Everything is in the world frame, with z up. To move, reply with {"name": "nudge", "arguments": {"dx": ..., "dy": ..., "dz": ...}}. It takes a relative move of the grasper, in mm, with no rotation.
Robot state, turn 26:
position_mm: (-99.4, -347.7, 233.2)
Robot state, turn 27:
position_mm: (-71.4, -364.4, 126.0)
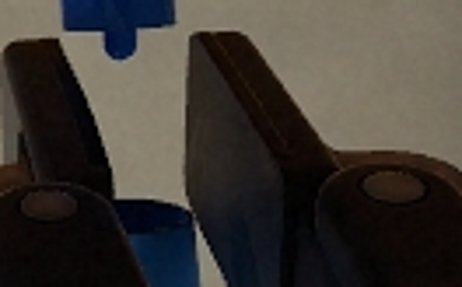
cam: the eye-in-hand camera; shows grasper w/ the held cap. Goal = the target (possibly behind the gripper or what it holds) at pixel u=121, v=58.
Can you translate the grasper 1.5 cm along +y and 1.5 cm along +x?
{"name": "nudge", "arguments": {"dx": 15.0, "dy": 15.0, "dz": 0.0}}
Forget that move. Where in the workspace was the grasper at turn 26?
(-99.4, -347.7, 233.2)
